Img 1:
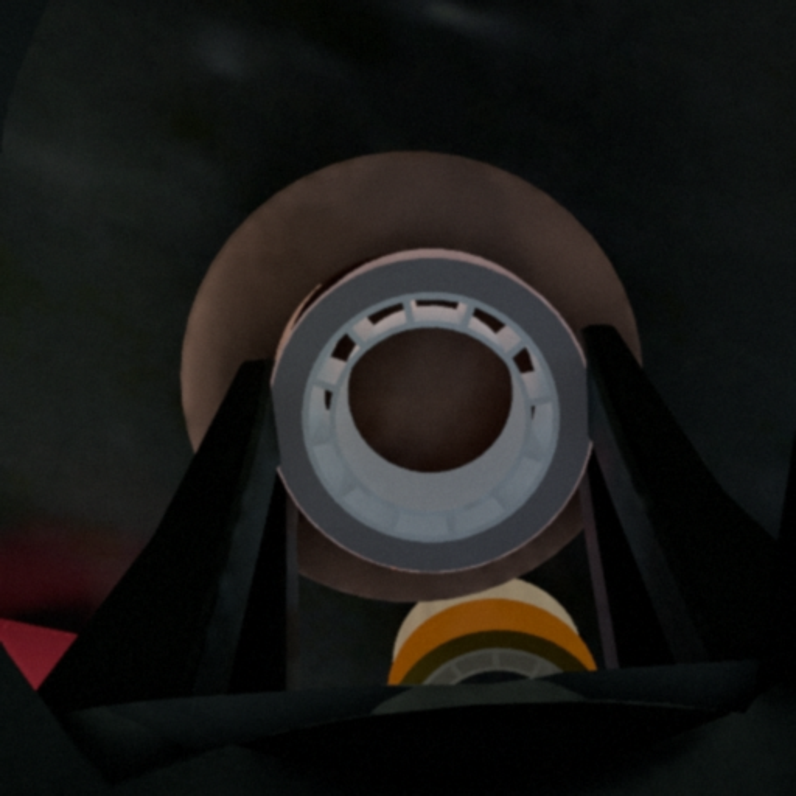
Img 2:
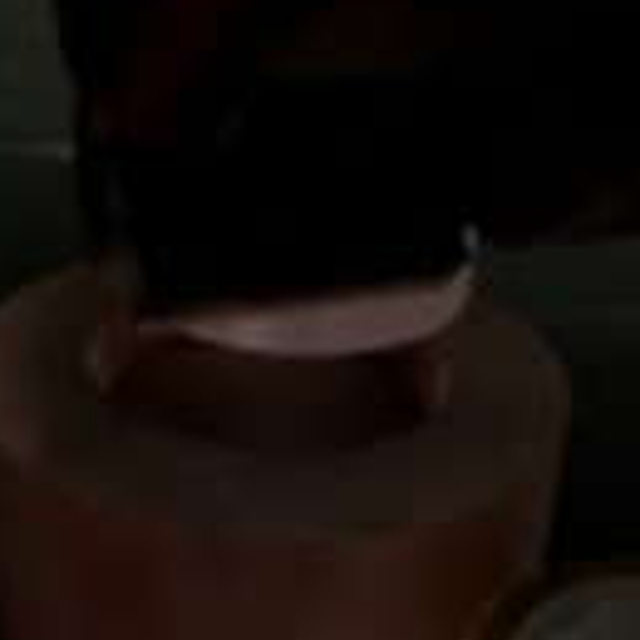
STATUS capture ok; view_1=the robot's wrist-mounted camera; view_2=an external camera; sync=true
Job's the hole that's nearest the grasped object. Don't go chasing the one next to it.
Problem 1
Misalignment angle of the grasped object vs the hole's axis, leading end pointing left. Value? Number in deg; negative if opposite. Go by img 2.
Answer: -0.5
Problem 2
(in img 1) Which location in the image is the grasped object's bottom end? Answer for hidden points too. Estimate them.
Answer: (429,394)
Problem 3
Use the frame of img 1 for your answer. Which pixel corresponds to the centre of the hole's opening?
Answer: (409,391)
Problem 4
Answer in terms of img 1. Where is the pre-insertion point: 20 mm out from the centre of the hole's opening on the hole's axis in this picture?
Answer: (407,422)
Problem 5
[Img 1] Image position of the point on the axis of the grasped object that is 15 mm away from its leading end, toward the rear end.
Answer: (430,417)
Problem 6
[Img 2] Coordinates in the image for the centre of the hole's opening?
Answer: (269,355)
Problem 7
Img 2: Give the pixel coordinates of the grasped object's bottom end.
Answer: (293,274)
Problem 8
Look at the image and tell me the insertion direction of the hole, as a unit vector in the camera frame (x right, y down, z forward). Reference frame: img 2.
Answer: [-0.13, 0.92, 0.37]
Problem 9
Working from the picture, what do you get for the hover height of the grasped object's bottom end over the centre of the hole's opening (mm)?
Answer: 10.1 mm
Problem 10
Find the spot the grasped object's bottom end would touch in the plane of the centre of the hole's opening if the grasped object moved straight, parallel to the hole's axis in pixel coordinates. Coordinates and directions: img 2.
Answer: (288,345)
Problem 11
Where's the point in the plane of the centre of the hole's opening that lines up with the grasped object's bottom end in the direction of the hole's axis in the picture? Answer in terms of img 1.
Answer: (429,380)
